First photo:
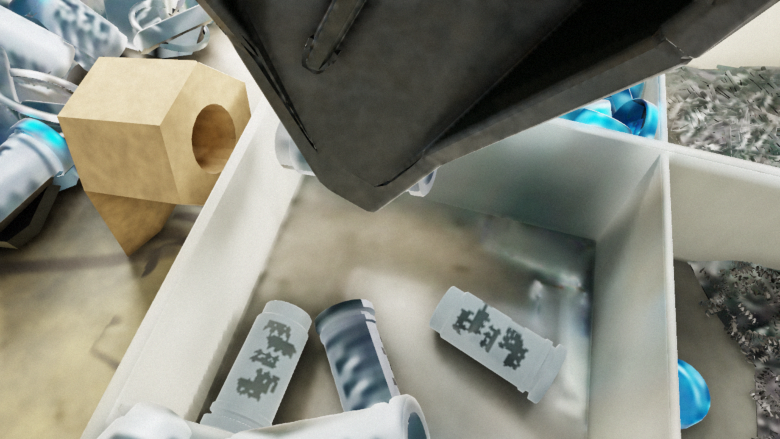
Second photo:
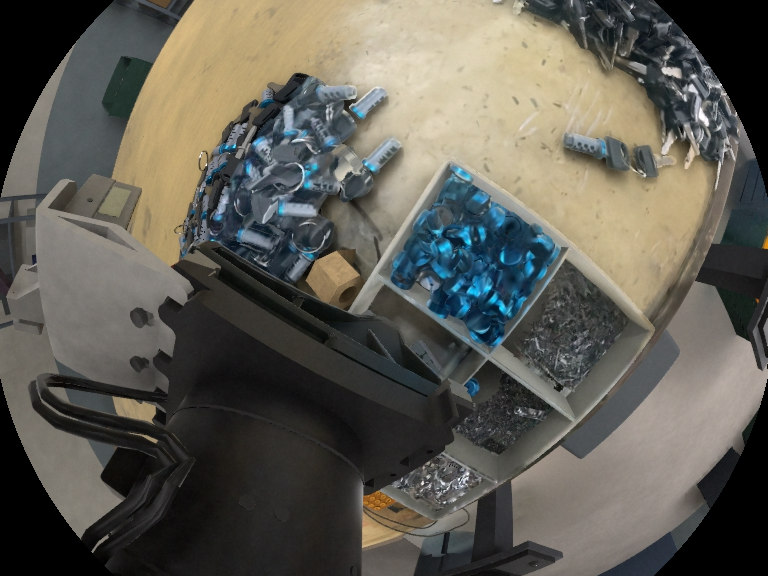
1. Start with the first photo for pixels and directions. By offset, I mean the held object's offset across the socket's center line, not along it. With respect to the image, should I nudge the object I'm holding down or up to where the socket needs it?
down
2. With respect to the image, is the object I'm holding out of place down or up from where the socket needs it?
up
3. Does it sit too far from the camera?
No.
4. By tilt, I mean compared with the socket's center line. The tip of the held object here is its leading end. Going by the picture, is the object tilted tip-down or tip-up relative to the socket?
tip-up
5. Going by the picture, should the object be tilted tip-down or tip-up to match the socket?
tip-down
